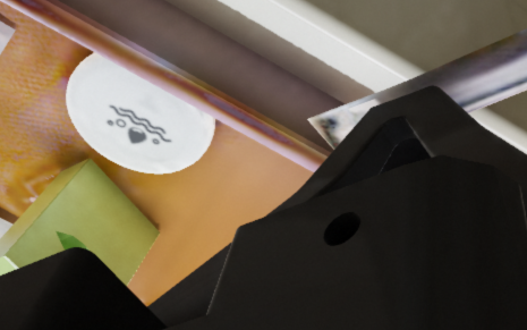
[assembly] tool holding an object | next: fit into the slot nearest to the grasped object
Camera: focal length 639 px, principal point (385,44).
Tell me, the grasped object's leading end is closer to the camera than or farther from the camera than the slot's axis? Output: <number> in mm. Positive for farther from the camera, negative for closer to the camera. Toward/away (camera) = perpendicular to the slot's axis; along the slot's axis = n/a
-5.4
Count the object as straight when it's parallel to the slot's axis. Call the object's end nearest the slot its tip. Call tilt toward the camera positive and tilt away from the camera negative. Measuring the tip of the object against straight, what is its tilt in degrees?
+2°
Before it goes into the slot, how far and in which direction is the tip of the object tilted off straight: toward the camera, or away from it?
2° toward the camera
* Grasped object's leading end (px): (326,144)
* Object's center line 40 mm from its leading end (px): (482,80)
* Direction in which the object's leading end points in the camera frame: [-0.85, 0.39, 0.35]
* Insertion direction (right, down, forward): [-0.84, 0.39, 0.37]
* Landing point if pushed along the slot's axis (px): (61,254)
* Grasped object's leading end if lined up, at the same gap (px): (338,143)
